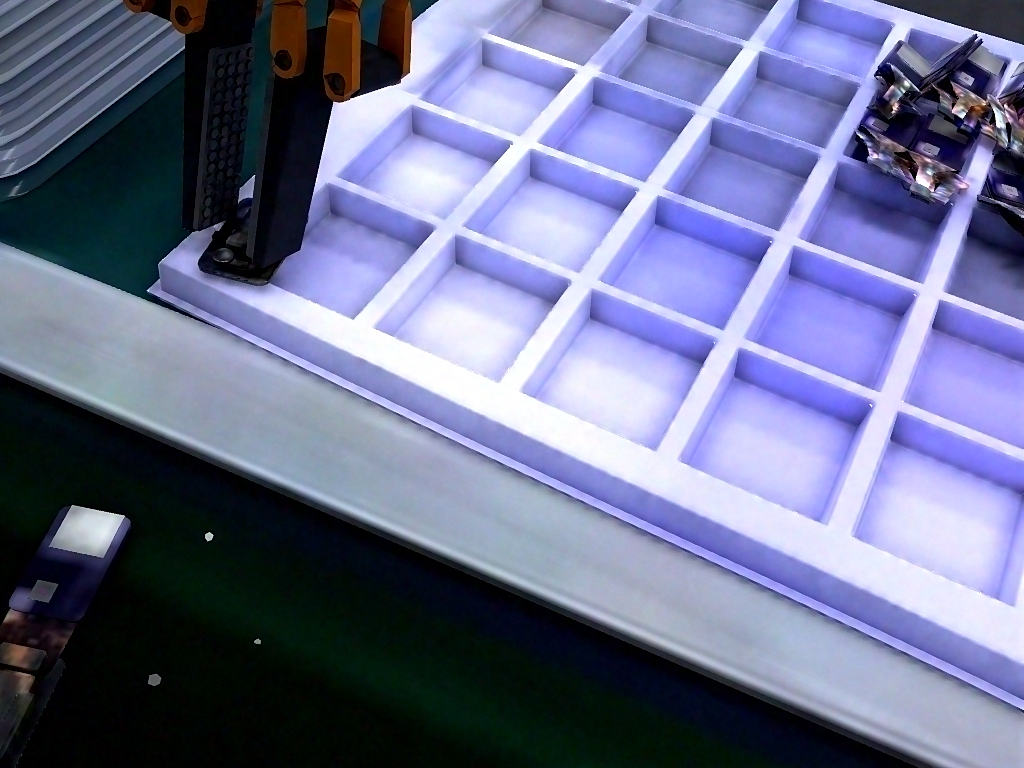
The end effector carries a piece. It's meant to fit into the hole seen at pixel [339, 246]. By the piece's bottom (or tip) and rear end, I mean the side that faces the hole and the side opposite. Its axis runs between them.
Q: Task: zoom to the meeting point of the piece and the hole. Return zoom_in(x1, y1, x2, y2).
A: zoom_in(0, 0, 610, 610)
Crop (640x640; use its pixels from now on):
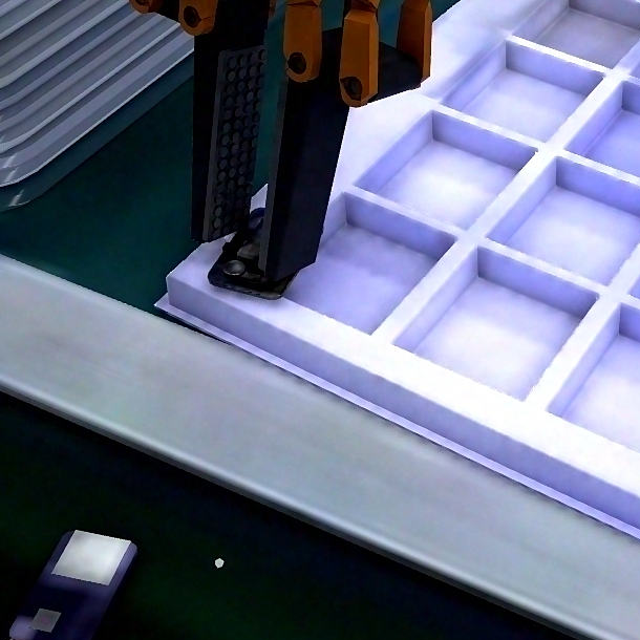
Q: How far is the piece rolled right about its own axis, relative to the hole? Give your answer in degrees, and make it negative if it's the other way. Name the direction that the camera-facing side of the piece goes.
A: 12
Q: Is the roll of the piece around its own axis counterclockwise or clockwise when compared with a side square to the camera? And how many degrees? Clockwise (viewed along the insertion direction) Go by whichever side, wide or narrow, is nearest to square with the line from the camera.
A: 30° clockwise
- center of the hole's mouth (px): [356, 258]
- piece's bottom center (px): [267, 253]
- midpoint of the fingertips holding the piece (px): [254, 242]
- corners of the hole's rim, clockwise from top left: [247, 281], [343, 191], [459, 237], [370, 334]
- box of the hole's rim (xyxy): [247, 191, 459, 334]
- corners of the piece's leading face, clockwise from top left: [256, 207], [327, 225], [279, 302], [203, 283]
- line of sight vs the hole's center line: 49°
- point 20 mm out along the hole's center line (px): [353, 211]
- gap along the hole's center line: 0.21 cm
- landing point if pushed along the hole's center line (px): [268, 258]
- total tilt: 1°
